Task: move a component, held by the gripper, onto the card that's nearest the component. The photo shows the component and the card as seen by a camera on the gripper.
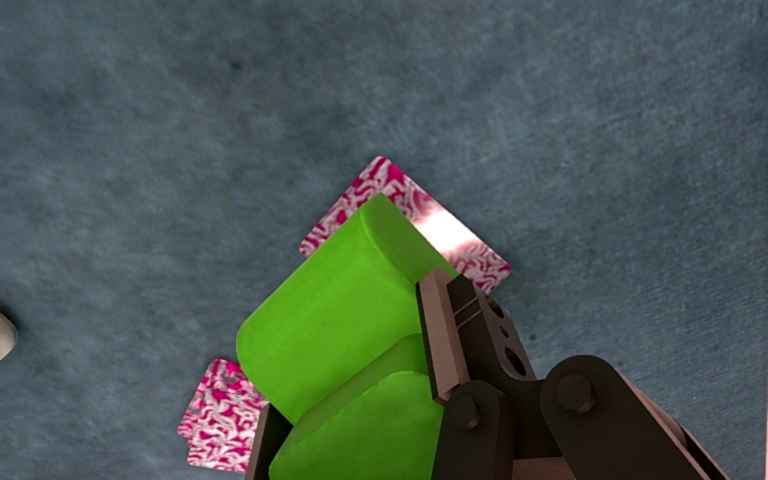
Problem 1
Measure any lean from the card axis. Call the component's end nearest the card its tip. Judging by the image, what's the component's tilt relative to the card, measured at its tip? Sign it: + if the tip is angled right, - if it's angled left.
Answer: 17°
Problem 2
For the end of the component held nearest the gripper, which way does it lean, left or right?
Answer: left
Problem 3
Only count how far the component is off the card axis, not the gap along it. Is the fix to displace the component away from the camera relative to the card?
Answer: Yes
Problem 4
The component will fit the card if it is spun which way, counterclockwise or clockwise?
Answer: counterclockwise
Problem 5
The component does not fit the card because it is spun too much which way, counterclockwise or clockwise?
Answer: clockwise
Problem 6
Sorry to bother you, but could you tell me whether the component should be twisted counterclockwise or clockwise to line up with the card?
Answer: Counterclockwise
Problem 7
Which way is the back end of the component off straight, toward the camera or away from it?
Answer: Toward the camera, by 12°.
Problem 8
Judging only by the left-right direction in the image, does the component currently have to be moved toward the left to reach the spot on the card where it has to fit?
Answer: No
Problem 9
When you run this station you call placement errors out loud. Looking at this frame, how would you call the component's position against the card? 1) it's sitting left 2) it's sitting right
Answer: 1
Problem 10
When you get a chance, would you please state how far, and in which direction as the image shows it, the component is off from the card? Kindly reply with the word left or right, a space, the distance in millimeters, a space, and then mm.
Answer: left 15 mm
